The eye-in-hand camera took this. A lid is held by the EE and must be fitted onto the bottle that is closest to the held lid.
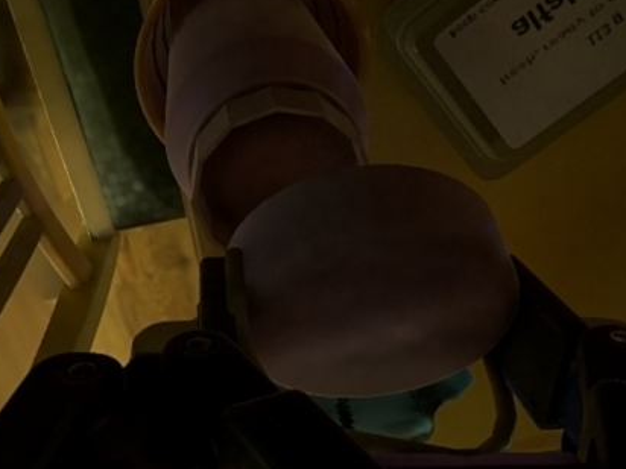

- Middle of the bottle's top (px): x=282, y=193
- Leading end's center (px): x=358, y=259
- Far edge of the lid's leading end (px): x=383, y=327
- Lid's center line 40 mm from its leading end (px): x=393, y=429
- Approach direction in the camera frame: [-0.05, -0.47, 0.88]
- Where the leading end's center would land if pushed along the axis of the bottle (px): x=319, y=165
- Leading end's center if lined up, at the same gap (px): x=310, y=292

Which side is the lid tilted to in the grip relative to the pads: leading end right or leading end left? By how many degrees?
0°

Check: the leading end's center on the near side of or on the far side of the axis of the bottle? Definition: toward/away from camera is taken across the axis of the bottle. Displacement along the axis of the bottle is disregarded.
Near side

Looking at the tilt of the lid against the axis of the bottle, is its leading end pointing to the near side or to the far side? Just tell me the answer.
Near side

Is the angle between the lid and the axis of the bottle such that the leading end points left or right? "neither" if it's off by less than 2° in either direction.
Right

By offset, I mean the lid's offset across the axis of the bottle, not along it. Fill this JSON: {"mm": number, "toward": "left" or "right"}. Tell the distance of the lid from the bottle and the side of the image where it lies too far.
{"mm": 13, "toward": "right"}

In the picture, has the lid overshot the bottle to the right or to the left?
It has overshot to the right.
